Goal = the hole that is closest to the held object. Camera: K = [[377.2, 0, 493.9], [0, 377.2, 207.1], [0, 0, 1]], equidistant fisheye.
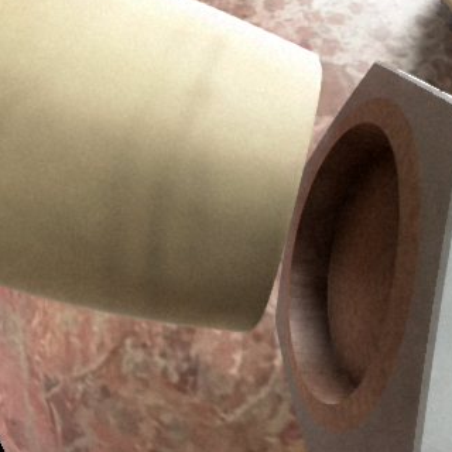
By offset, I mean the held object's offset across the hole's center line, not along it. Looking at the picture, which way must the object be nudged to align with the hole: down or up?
Down

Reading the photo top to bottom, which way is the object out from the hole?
Toward the top

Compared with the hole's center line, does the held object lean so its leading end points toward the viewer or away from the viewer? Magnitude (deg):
0°

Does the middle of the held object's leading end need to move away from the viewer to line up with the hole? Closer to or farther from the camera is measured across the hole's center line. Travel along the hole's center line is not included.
No

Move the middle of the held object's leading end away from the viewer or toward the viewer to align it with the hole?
Toward

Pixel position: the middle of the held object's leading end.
[269, 190]

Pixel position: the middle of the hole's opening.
[326, 258]

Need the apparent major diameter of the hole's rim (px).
284

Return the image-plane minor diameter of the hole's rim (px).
103

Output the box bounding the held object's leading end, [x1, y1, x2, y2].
[241, 57, 323, 333]

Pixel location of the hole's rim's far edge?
[293, 244]

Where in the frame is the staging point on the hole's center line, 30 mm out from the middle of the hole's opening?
[184, 227]

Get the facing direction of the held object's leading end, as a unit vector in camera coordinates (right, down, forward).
[0.70, 0.23, 0.67]

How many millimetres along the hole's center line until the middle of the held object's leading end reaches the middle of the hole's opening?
14 mm

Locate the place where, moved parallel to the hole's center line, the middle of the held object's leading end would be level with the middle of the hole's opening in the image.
[332, 206]

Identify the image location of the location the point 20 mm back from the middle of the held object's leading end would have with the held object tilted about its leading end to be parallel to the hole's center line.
[177, 163]
